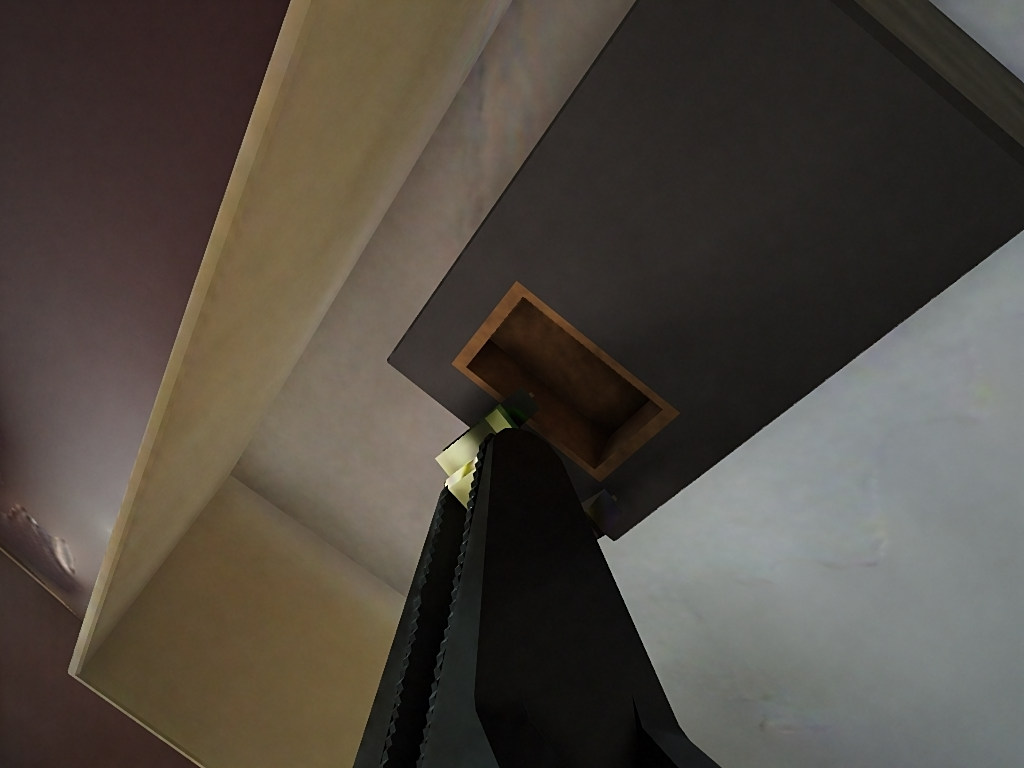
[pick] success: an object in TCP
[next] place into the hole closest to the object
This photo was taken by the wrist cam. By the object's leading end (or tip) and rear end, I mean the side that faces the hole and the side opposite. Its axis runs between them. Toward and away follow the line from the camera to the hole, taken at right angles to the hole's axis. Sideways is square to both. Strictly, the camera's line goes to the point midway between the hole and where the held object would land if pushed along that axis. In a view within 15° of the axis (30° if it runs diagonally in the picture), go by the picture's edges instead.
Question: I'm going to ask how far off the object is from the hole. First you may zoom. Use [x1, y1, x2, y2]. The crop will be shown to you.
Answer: [210, 230, 710, 730]
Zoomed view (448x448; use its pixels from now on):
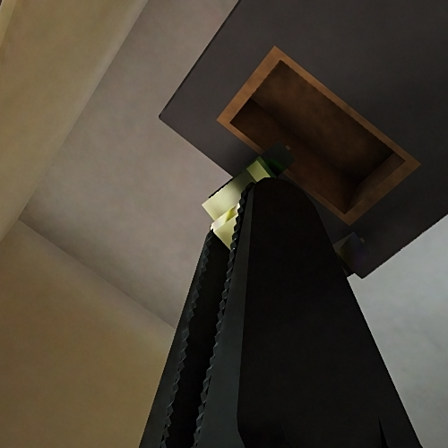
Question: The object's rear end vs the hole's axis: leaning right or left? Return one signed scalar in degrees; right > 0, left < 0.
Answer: -11
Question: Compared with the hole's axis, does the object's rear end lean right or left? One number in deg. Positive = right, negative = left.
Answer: -11
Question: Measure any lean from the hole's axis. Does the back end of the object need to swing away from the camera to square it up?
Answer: Yes
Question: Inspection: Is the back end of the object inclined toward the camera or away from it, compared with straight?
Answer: The back end is inclined 3° toward the camera.
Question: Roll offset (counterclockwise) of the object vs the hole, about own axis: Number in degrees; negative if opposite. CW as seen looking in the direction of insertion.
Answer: -7
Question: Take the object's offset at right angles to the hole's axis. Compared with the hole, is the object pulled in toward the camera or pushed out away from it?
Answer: Pushed out
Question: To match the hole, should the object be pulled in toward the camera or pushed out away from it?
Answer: Pulled in
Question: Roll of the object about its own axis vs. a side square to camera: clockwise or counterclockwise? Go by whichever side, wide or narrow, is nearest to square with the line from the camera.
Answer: clockwise
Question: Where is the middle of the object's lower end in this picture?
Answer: [303, 208]
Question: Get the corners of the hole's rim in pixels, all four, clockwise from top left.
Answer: [280, 59], [405, 160], [344, 214], [229, 122]
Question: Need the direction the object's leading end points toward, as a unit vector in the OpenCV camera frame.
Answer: [0.51, -0.39, 0.77]
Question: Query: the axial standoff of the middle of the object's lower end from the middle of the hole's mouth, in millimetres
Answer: 2 mm
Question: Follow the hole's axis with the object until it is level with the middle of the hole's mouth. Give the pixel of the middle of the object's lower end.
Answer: [308, 200]
